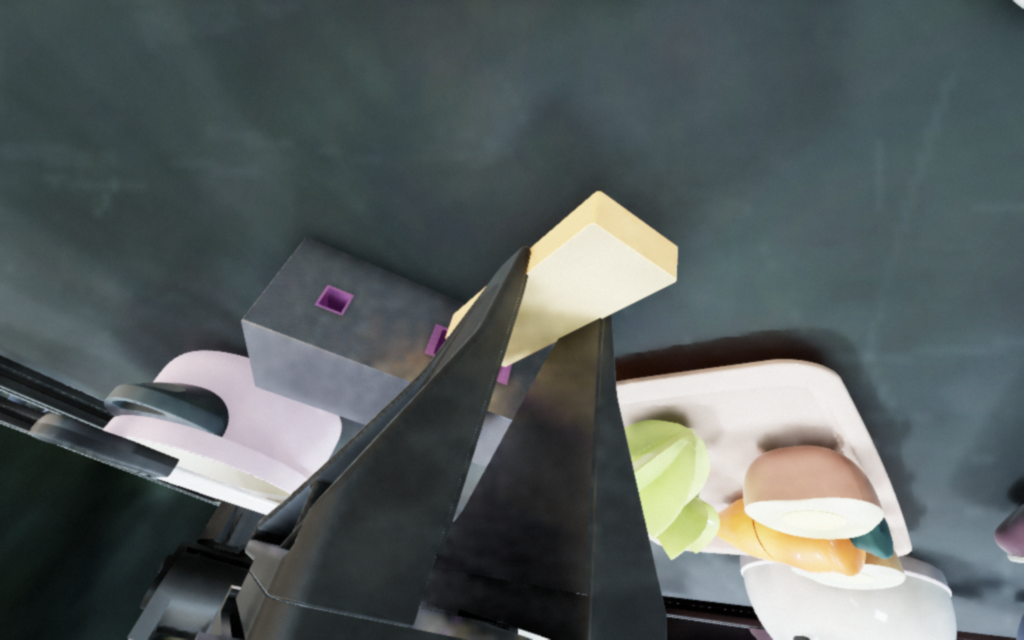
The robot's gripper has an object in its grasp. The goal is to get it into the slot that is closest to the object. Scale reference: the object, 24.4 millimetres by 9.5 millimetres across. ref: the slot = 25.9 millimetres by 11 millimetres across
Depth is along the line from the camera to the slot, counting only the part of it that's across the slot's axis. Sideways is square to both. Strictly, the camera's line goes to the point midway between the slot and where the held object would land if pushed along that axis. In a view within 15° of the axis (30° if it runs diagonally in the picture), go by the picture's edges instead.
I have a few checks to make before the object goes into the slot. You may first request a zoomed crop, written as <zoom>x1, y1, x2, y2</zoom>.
<zoom>310, 80, 710, 480</zoom>
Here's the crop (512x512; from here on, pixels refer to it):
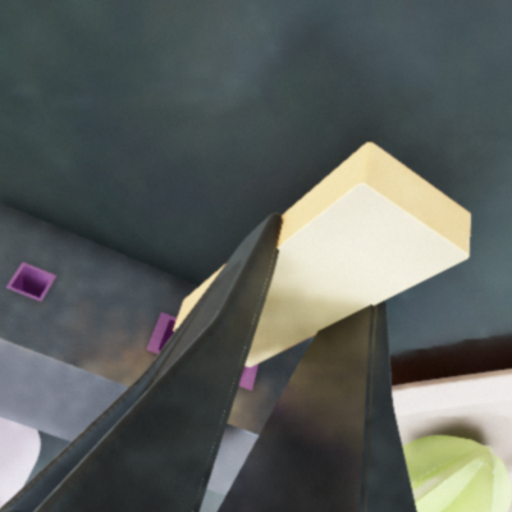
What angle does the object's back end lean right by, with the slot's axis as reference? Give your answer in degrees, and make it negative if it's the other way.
12
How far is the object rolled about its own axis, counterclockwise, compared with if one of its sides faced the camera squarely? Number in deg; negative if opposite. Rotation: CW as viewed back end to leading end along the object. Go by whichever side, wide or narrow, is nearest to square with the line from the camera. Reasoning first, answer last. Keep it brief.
Across its leading end, its midline runs from (177, 315) to (253, 352)
Square to the camera, that would run from (191, 297) to (240, 371)
So it's rolled about 35° counterclockwise
Answer: 35
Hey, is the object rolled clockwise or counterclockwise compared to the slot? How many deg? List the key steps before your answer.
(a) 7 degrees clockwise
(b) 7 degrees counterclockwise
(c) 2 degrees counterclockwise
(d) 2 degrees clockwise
Across its leading end, its midline runs from (177, 315) to (253, 352)
Matched to the slot, that would run from (177, 314) to (253, 354)
So it's rolled about 2° counterclockwise
Answer: c
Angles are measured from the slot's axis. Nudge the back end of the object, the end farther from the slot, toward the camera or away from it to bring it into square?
Away from it
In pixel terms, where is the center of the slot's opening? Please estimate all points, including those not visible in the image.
(206, 351)
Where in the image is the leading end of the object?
(216, 334)
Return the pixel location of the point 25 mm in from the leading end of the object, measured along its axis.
(263, 303)
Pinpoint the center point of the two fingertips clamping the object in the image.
(317, 260)
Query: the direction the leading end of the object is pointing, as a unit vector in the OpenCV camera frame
[-0.51, 0.34, 0.79]
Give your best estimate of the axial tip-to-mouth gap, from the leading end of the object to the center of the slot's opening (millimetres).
9.0
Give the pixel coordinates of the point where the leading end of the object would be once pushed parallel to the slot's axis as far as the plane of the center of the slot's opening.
(206, 349)
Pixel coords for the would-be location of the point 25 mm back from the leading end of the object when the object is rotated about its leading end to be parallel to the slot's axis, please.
(249, 283)
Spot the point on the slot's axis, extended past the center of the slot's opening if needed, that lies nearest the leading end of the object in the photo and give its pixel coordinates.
(216, 335)
